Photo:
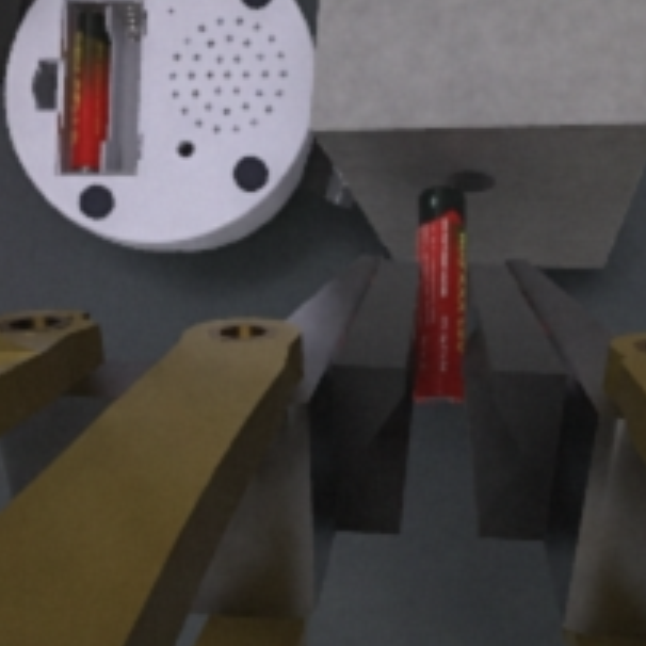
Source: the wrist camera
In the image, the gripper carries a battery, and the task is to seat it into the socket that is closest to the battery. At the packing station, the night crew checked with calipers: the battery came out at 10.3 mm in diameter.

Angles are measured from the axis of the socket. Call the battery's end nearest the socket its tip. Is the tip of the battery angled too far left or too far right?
Too far left

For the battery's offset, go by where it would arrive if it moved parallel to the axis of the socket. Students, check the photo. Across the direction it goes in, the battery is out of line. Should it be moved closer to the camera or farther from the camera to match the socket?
Farther

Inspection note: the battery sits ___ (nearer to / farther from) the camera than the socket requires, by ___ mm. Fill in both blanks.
Nearer to, 7.7 mm

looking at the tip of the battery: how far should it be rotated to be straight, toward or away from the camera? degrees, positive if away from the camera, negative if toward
-5°

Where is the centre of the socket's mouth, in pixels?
[470, 182]

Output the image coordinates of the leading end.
[441, 192]

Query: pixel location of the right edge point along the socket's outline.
[495, 183]

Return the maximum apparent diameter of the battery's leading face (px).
49 px

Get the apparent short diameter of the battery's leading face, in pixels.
24 px

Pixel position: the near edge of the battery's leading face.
[442, 180]

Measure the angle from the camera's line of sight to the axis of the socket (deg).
67°

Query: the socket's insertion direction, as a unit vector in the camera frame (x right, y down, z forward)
[0.07, -1.00, 0.03]

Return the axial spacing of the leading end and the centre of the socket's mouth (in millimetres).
5.8 mm

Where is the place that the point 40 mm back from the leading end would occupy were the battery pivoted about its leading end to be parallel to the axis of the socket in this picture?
[427, 382]

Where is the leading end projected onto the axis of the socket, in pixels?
[468, 208]

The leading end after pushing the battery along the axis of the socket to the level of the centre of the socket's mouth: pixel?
[443, 165]
